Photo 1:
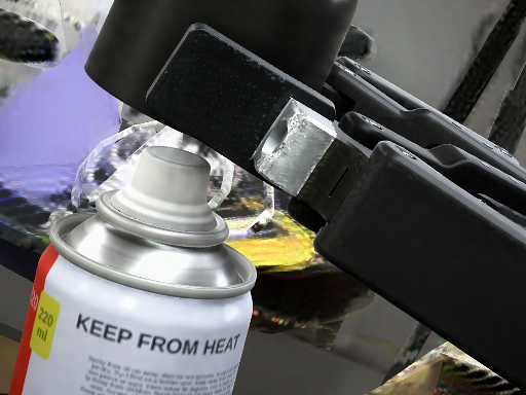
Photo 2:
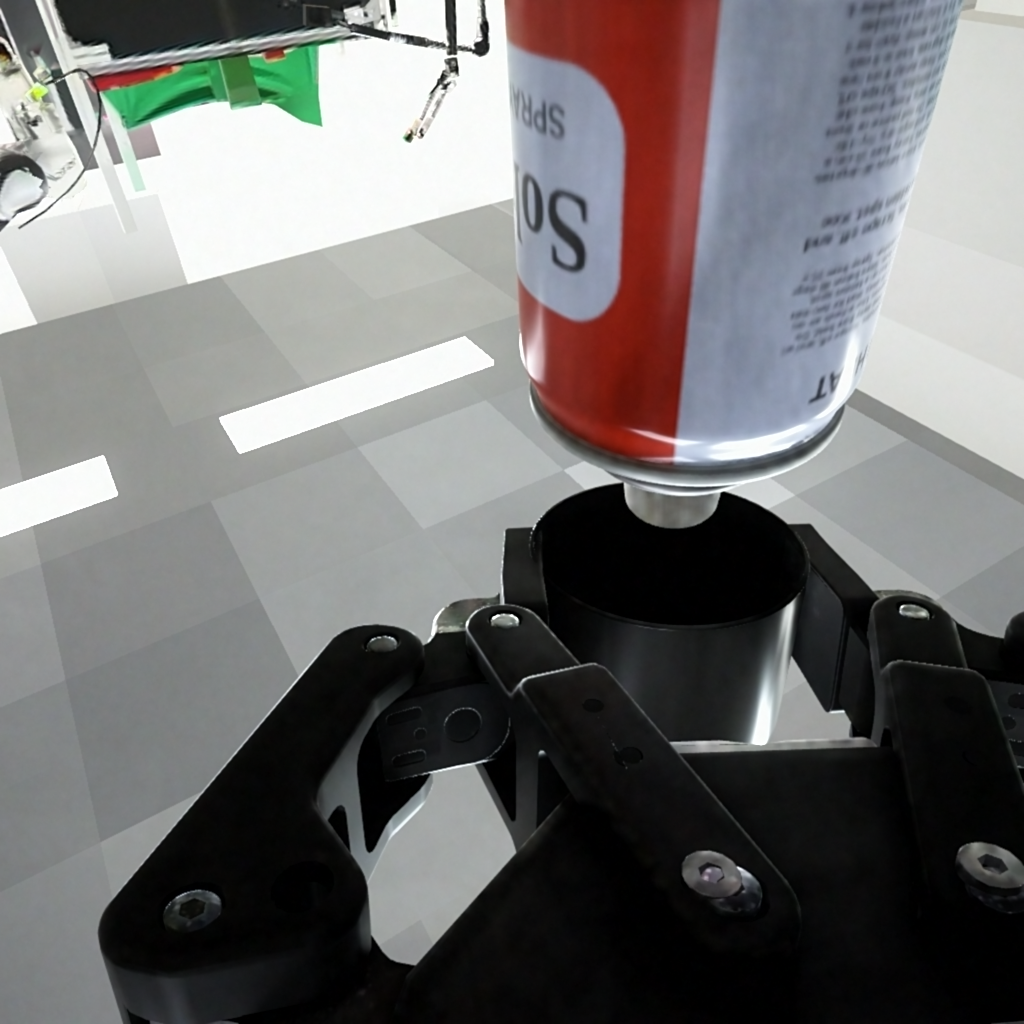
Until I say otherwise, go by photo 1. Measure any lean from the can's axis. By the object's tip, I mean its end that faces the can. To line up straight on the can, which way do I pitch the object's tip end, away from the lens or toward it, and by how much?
Away from the lens, 3°
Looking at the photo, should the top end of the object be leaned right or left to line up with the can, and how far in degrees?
Left, 11°
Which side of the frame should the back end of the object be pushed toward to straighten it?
Left
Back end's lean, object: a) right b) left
a
